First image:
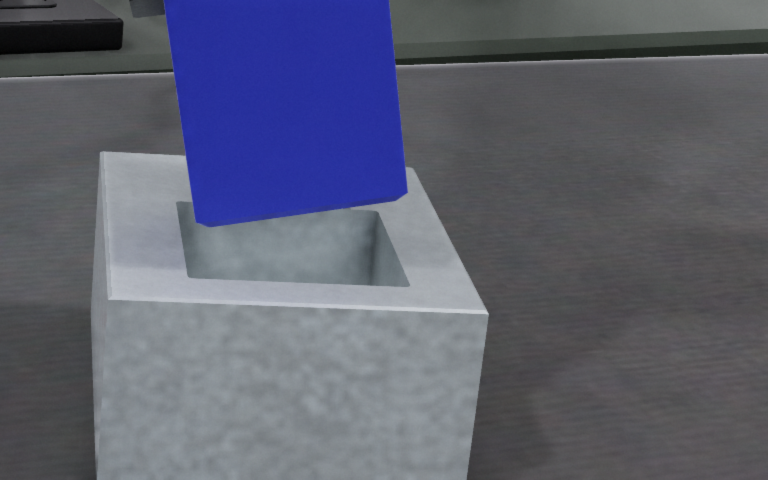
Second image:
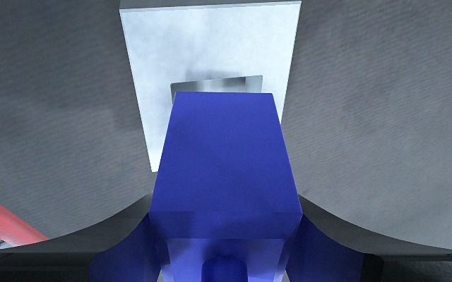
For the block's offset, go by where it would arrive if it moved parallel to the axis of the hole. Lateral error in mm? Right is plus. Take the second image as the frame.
0.8 mm

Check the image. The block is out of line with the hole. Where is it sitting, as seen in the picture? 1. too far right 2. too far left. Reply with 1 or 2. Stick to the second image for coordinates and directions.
1

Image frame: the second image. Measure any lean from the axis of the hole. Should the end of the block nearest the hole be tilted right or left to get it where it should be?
left

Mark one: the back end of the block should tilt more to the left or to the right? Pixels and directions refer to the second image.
right

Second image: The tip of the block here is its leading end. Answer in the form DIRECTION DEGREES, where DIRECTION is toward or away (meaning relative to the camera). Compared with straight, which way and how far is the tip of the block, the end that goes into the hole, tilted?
away 3

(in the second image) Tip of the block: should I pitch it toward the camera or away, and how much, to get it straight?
Toward, 3°

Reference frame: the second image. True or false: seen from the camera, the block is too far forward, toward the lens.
True

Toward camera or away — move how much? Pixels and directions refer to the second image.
2.4 mm away from the camera.
